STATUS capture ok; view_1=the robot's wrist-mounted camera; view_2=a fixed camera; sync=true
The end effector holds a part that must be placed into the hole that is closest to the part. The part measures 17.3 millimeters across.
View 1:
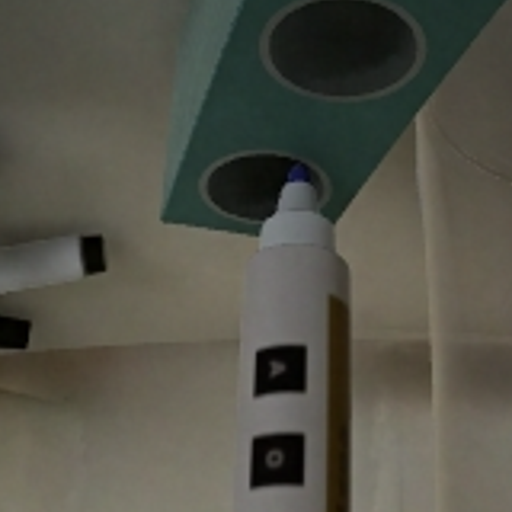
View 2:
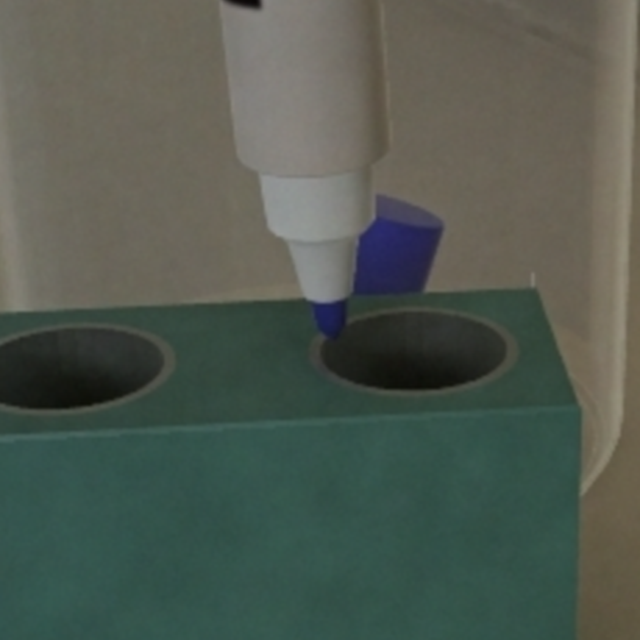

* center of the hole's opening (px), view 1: (265, 189)
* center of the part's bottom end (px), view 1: (299, 166)
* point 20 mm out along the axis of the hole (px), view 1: (262, 279)
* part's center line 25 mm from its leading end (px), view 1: (297, 280)
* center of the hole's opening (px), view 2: (413, 349)
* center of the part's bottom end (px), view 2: (332, 338)
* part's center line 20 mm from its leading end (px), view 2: (317, 178)
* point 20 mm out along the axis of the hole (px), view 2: (410, 186)
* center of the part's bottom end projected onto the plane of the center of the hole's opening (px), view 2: (332, 341)
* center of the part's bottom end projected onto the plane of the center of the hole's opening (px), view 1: (299, 165)
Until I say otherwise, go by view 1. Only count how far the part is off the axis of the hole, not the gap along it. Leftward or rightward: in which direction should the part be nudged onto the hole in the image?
Leftward
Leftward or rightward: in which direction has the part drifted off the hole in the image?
Rightward
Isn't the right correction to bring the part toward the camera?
No
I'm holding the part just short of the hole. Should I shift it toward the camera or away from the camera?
I should shift it away from the camera.
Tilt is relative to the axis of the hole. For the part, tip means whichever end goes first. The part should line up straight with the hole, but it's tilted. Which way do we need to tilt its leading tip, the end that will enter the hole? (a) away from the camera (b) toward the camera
b
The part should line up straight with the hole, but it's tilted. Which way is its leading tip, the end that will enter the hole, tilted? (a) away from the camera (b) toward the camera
a
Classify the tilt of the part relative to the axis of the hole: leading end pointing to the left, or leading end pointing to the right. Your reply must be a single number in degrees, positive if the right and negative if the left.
+1
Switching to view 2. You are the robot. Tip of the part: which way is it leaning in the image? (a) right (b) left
a
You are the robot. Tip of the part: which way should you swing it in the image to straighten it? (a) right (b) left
b
